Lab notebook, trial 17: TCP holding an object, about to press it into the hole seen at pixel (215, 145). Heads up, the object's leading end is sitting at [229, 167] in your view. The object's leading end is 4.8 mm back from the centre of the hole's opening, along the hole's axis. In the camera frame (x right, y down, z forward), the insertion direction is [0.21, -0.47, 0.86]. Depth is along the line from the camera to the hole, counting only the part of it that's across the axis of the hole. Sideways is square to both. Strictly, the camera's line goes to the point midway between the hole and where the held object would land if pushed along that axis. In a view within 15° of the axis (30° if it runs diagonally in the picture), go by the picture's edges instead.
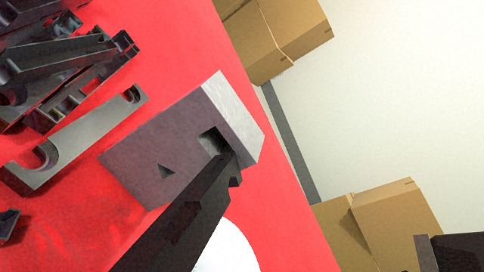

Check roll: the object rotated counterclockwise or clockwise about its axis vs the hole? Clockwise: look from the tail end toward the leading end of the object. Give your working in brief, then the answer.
Across its leading end, its midline runs from [225, 154] to [232, 180]
Matched to the hole, that would run from [221, 155] to [236, 179]
So it's rolled about 19° clockwise
Answer: clockwise
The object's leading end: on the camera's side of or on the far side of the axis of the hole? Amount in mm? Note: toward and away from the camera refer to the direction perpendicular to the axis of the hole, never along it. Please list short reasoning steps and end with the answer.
Leading end at [229, 167], hole at [215, 145]
Gap along the axis ≈ 4.8 mm
Pushed straight in, it lands at [230, 164]
Its miss has a component of 10.8 px away from the camera
Scale that way ≈ 0.84 px/mm
Offset = 10.8 / 0.84 = 12.9 mm
Answer: far side, 12.9 mm
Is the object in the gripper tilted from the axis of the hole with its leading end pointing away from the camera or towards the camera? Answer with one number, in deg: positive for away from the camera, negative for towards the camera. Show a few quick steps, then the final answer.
Leading end at [229, 167]
50 mm back along its center line: [208, 196]
If it were straight, that would be at [213, 204]
The difference has a component of 4.0 px towards the camera
At about 0.9 px/mm, that's 4.0 / 0.9 = 4.4 mm
Its tail end leans asin(4.4 / 50) = 5° that way, so its leading end points away from the camera
Answer: 5
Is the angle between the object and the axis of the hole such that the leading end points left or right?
right
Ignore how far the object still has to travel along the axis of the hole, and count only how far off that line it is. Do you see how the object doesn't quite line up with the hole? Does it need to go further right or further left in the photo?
It needs to go further left.
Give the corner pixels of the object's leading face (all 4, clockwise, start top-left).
[215, 155], [235, 152], [242, 180], [222, 181]
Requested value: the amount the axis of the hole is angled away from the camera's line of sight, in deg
36°
